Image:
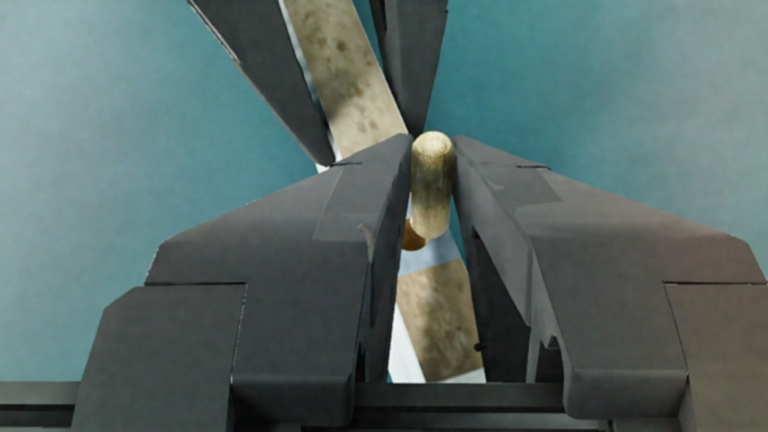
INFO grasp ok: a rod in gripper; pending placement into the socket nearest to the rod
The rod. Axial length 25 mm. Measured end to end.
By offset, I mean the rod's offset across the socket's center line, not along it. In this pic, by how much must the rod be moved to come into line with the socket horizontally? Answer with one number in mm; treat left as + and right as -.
+3.8 mm

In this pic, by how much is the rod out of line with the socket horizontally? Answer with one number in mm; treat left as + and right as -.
-3.8 mm

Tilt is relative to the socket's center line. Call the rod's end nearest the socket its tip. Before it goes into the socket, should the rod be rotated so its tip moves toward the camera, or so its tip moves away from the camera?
It should be rotated so its tip moves away from the camera.
